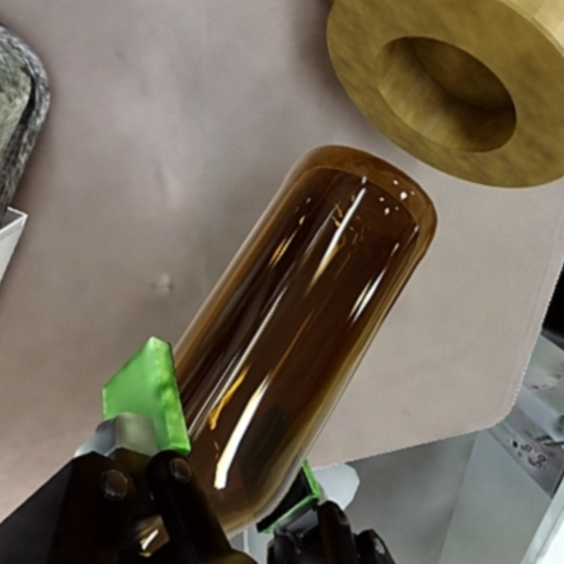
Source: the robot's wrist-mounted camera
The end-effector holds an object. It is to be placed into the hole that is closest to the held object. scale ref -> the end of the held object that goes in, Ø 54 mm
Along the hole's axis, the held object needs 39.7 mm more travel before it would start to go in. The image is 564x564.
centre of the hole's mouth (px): (439, 100)
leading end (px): (372, 187)
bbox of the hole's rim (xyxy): [374, 36, 516, 152]
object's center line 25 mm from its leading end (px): (335, 247)
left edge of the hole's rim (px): (375, 56)
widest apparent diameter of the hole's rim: 158 px
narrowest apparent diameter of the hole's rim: 94 px
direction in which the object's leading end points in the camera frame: [0.54, -0.83, 0.13]
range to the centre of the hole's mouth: 17.9 cm
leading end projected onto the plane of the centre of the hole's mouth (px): (438, 98)

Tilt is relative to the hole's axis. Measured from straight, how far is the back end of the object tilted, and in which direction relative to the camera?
5°, toward the camera
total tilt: 7°
